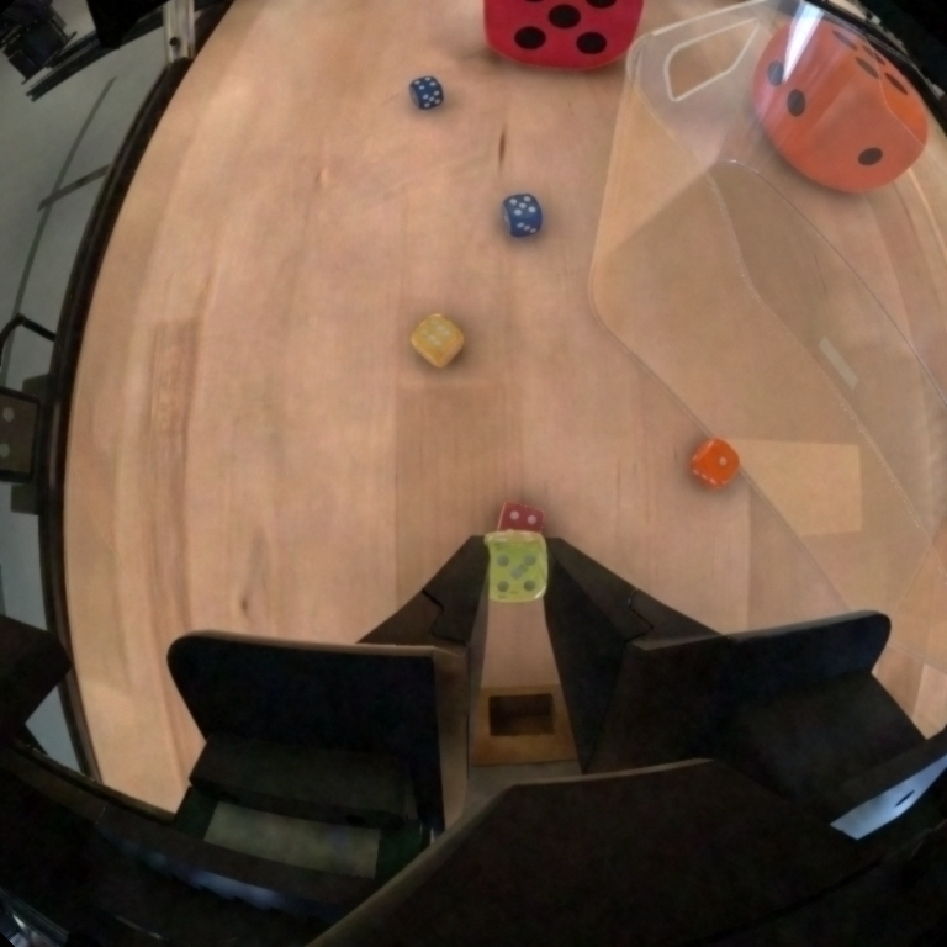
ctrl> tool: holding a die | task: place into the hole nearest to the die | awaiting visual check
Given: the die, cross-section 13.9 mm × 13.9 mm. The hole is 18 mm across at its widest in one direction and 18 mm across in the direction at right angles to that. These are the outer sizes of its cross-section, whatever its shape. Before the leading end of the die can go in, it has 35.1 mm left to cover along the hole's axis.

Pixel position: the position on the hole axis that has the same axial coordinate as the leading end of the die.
(523, 596)
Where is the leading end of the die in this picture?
(513, 592)
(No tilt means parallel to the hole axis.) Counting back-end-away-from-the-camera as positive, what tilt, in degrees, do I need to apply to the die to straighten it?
-3 degrees
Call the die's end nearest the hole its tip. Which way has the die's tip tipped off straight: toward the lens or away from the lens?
Toward the lens, by 3°.
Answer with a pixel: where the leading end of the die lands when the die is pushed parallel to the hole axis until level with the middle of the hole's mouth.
(514, 708)
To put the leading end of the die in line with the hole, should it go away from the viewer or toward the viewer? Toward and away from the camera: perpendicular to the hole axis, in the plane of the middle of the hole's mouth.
Toward
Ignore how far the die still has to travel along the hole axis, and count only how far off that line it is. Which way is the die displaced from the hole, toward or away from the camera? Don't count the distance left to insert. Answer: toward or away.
away
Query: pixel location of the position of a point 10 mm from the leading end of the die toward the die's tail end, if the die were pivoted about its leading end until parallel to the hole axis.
(513, 553)
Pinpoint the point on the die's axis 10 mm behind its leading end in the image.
(513, 552)
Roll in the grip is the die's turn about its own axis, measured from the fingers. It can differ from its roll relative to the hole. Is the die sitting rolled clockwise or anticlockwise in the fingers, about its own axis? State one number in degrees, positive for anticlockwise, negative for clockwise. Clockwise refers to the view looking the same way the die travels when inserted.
-1
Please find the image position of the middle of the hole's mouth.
(522, 713)
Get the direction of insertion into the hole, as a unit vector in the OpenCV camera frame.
[0.04, 0.99, 0.14]
